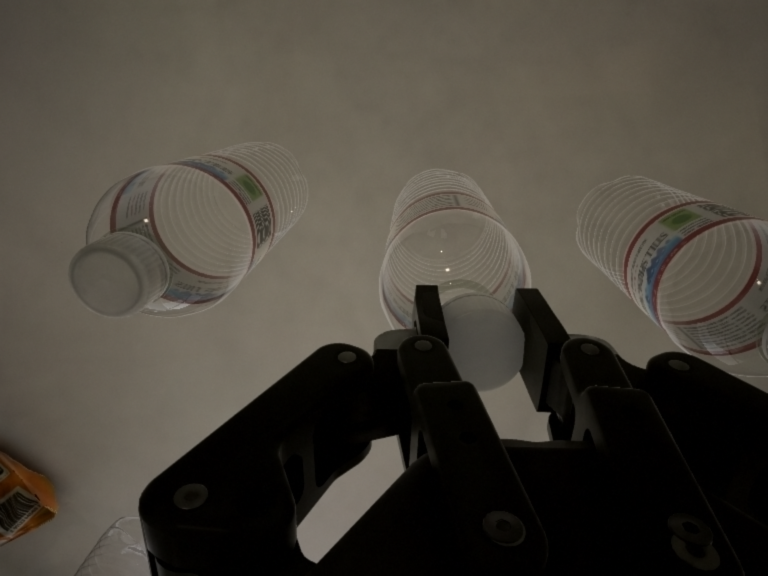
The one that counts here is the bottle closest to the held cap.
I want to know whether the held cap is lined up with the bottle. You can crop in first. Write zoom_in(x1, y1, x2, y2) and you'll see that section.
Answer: zoom_in(380, 230, 560, 410)
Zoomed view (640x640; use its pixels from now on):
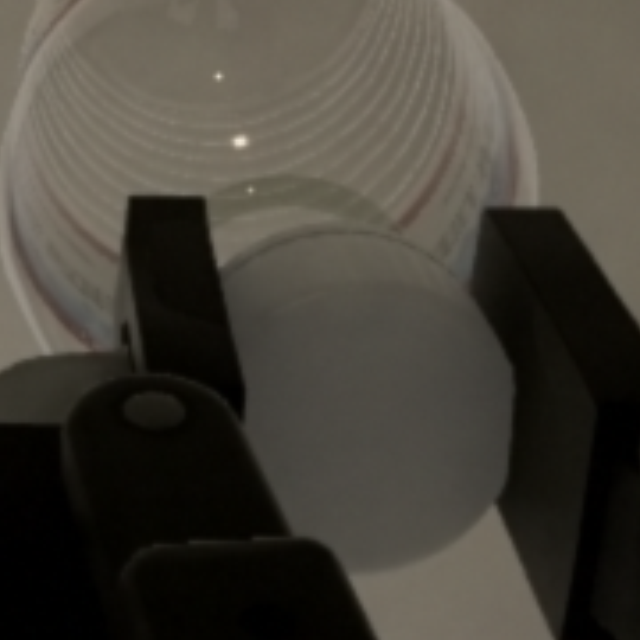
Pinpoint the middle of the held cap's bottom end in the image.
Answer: (329, 368)
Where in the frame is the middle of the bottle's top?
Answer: (283, 316)
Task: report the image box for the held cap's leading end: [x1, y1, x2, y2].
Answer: [174, 222, 485, 506]
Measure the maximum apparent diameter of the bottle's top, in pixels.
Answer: 294 px
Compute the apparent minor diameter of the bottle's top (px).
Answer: 264 px
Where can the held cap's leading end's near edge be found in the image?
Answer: (297, 223)
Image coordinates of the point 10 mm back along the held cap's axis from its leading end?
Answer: (348, 411)
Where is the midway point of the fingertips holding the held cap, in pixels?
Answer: (330, 294)
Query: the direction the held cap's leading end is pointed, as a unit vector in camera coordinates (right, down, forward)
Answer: [0.00, -0.29, 0.96]
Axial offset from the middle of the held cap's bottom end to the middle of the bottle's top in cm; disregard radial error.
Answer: 2.1 cm
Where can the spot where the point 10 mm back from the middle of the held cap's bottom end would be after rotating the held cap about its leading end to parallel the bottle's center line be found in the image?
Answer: (341, 417)
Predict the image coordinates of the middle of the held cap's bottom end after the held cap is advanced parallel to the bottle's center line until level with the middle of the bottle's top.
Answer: (308, 281)
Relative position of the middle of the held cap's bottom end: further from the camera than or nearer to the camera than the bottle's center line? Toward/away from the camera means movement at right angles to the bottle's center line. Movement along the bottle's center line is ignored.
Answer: nearer
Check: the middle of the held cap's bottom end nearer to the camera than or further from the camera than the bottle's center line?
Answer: nearer
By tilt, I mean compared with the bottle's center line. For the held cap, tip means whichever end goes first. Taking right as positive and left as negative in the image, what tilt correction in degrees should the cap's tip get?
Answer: 4°
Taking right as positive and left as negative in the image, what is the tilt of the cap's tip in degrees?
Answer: -4°
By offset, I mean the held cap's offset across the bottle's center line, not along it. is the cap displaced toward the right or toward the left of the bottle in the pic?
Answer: toward the right
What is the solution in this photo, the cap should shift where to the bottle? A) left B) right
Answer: A
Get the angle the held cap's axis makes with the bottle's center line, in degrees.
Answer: 5°
